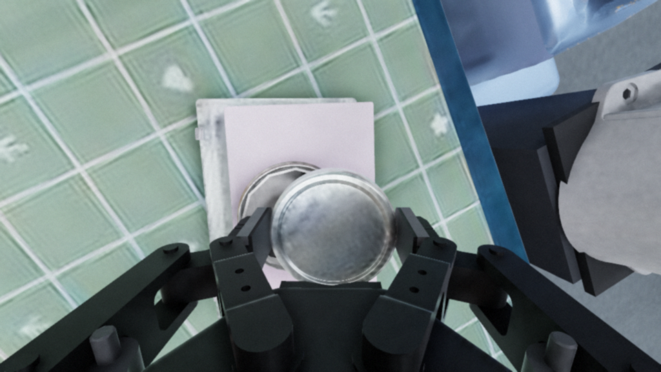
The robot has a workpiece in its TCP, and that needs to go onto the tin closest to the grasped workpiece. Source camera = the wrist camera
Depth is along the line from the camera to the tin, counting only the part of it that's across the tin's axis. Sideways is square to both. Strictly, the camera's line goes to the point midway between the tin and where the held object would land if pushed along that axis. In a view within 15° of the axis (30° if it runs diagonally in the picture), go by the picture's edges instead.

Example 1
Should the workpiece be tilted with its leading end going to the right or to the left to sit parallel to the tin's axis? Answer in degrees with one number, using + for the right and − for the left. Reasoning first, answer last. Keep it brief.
Leading end at (333, 228)
10 mm back along its center line: (333, 235)
If it were straight, that would be at (337, 234)
The difference has a component of 4.6 px to the left
At about 1.96 px/mm, that's 4.6 / 1.96 = 2.3 mm
Its rear end leans asin(2.3 / 10) = 13° that way, so its leading end points to the right
Answer: -13
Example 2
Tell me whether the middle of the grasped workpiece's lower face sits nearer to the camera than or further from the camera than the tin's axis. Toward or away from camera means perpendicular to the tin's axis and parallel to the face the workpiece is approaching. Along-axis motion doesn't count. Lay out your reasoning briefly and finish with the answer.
Leading end at (333, 228), tin at (295, 219)
Gap along the axis ≈ 15.3 mm
Pushed straight on, it lands at (327, 220)
Its miss has a component of 15.7 px further from the camera
Scale that way ≈ 1.61 px/mm
Offset = 15.7 / 1.61 = 9.8 mm
Answer: Further
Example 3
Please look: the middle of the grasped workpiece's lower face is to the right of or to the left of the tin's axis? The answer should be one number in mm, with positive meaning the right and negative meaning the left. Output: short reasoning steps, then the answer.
Leading end at (333, 228), tin at (295, 219)
Gap along the axis ≈ 15.3 mm
Pushed straight on, it lands at (327, 220)
Its miss has a component of 28.5 px to the right
Scale that way ≈ 1.71 px/mm
Offset = 28.5 / 1.71 = 16.7 mm
Answer: +16.7
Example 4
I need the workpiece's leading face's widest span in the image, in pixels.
123 px
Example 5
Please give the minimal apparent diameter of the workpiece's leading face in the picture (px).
115 px
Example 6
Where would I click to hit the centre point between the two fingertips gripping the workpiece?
(333, 224)
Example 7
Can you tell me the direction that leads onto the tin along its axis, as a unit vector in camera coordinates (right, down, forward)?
[-0.21, -0.17, 0.96]
